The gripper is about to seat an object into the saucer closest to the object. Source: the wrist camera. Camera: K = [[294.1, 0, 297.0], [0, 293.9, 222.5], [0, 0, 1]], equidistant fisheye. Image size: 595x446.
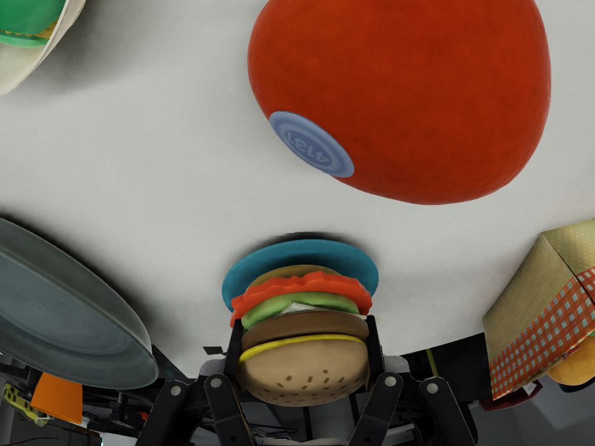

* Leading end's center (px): (296, 293)
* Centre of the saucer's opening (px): (303, 294)
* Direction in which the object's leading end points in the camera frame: [-0.10, -0.69, 0.72]
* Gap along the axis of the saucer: 3 mm
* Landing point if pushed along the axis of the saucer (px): (295, 288)
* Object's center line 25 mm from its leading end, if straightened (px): (301, 330)

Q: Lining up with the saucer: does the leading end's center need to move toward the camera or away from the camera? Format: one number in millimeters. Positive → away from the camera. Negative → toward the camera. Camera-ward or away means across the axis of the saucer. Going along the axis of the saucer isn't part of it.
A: +8

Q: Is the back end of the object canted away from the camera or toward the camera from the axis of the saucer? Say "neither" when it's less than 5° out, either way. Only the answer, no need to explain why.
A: neither

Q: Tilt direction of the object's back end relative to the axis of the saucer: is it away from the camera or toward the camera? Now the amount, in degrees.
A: 1° away

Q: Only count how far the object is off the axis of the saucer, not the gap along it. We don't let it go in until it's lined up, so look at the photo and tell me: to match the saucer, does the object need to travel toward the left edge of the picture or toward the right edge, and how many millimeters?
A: Toward the right edge, 4 mm
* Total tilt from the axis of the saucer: 1°
